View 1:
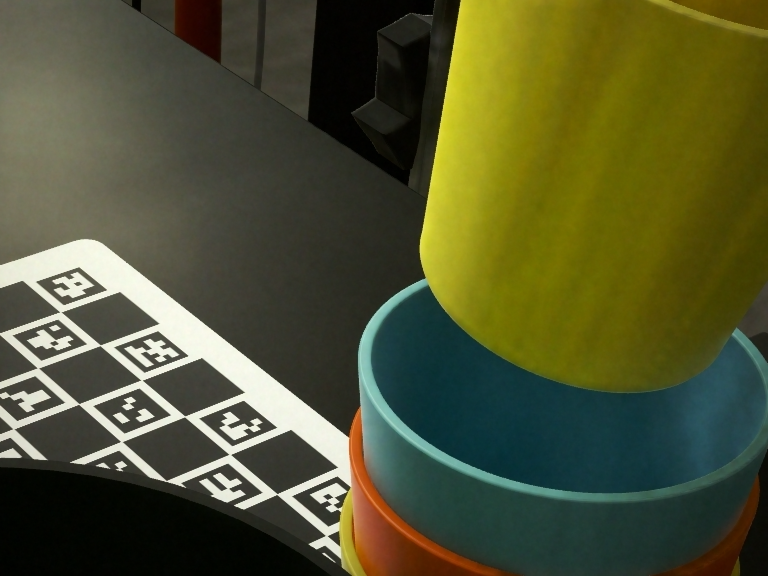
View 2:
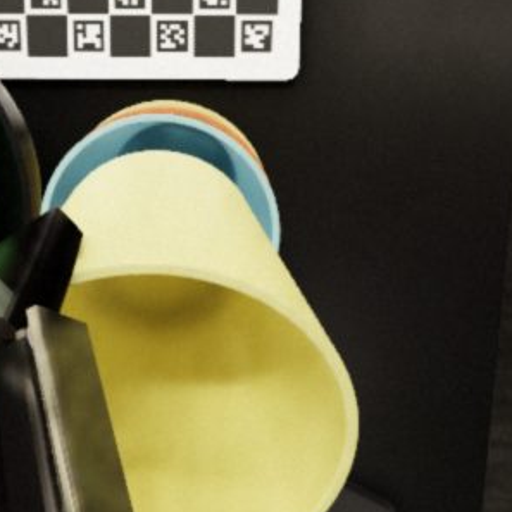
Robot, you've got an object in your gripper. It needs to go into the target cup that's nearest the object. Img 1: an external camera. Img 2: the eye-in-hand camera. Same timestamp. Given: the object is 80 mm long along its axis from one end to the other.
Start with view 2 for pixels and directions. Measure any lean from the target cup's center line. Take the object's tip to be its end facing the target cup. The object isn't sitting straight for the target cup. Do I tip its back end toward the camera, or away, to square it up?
Toward
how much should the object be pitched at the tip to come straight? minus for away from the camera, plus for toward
-9°
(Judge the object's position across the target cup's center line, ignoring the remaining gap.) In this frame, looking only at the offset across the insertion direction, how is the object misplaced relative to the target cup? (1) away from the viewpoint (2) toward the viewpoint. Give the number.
2
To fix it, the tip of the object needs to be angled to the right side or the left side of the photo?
It needs to be angled to the right side.
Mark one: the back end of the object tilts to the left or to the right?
right
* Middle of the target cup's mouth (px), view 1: [568, 370]
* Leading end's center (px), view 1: [571, 290]
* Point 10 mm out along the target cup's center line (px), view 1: [575, 324]
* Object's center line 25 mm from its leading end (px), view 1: [614, 181]
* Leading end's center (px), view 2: [157, 239]
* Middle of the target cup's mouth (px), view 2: [159, 234]
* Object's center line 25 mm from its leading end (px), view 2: [155, 284]
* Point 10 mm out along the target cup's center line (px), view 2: [156, 243]
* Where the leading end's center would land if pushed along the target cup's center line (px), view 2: [161, 224]
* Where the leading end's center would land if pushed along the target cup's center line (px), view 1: [560, 360]
